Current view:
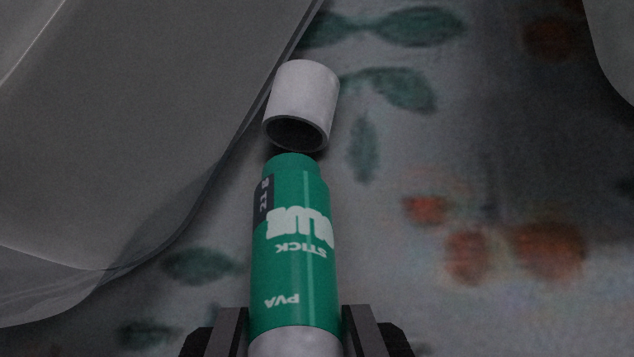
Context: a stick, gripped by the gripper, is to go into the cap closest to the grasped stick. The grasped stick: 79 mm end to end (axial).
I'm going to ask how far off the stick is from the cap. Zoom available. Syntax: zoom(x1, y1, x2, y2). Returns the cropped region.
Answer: zoom(100, 27, 430, 357)
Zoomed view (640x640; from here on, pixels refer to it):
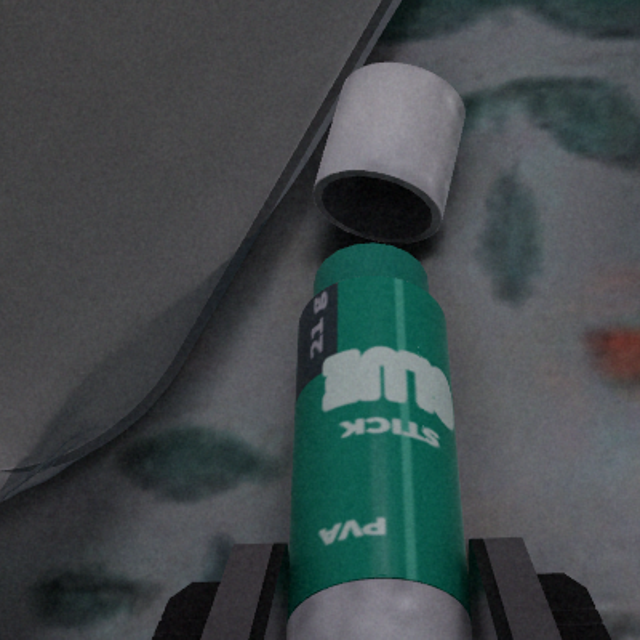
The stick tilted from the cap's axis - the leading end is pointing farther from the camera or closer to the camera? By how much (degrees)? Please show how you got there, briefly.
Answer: If it were straight, the stick would be seen about 63° from end-on
It's seen about 43° from end-on
Its rear end leans 63 - 43 = 20° closer to the camera, so its leading end points farther from the camera
Answer: Farther, 20°
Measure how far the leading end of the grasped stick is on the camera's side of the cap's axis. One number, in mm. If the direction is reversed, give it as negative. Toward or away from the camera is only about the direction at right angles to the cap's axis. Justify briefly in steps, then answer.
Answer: Leading end at [371, 285], cap at [376, 208]
Gap along the axis ≈ 20.0 mm
Pushed straight in, it lands at [395, 187]
Its miss has a component of 25.8 px closer to the camera
Scale that way ≈ 2.89 px/mm
Offset = 25.8 / 2.89 = 8.9 mm
Answer: +8.9
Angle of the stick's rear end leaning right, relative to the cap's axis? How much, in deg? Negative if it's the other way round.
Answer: +10
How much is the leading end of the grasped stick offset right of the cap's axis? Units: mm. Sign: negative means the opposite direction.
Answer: +2.3
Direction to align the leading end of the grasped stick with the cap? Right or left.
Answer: Left
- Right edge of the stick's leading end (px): [427, 293]
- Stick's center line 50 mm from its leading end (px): [376, 534]
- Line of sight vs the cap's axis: 60°
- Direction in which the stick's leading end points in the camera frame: [-0.04, -0.69, 0.72]
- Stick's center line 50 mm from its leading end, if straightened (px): [299, 576]
